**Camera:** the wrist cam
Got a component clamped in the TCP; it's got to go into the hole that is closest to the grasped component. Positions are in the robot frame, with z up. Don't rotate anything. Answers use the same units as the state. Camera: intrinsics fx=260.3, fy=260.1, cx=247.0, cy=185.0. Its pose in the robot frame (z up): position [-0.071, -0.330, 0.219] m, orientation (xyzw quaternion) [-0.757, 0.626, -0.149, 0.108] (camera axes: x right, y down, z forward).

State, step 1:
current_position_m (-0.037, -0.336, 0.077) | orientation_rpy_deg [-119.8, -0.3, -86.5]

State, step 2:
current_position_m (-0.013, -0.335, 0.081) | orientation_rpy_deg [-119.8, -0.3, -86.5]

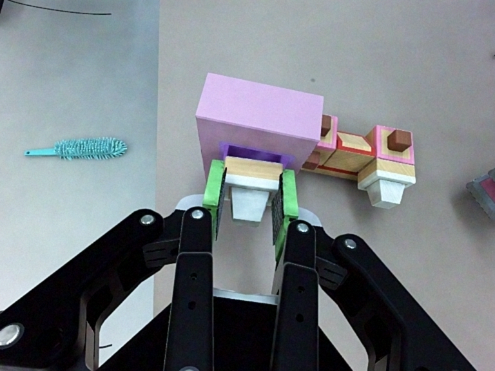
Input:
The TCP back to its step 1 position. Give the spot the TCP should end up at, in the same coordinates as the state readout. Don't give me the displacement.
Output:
(-0.037, -0.336, 0.077)
